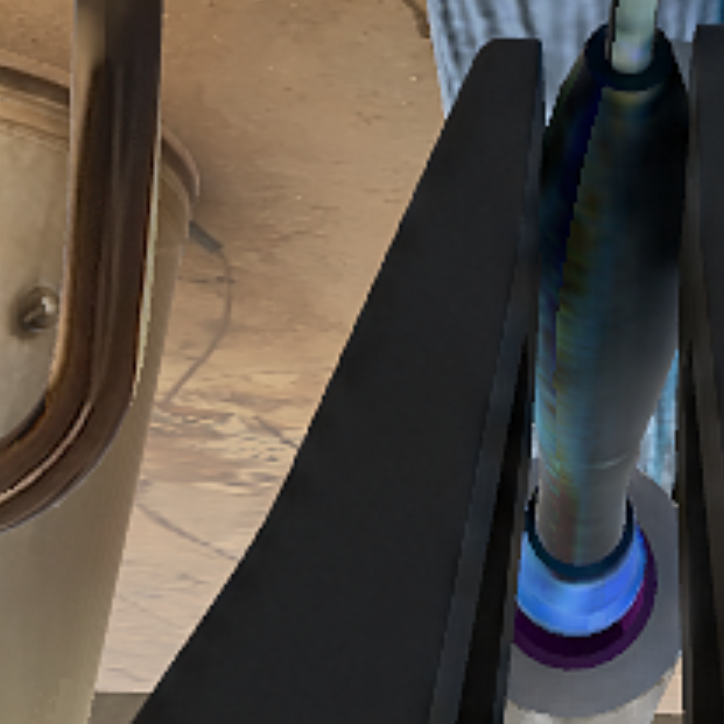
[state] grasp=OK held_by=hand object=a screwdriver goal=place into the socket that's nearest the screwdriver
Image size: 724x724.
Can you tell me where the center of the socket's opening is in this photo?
(574, 578)
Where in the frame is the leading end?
(575, 565)
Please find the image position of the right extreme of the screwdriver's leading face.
(643, 566)
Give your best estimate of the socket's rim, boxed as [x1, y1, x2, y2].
[502, 504, 645, 657]
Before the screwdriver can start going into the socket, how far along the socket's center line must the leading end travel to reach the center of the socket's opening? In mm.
Can't tell exactly from nearly end-on: roughly 0 to 18 mm. A look from the side would help.
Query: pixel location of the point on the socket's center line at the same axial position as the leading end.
(575, 562)
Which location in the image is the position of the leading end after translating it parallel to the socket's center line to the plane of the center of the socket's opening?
(573, 582)
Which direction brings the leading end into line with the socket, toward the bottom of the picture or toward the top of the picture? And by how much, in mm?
up, 0.3 mm
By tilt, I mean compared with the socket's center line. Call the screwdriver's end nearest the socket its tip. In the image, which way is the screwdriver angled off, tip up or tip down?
Tip down
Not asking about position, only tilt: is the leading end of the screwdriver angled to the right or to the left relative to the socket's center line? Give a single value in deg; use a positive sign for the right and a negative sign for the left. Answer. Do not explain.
0
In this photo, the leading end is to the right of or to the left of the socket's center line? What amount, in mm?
left, 0.1 mm
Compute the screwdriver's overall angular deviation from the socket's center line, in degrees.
6°
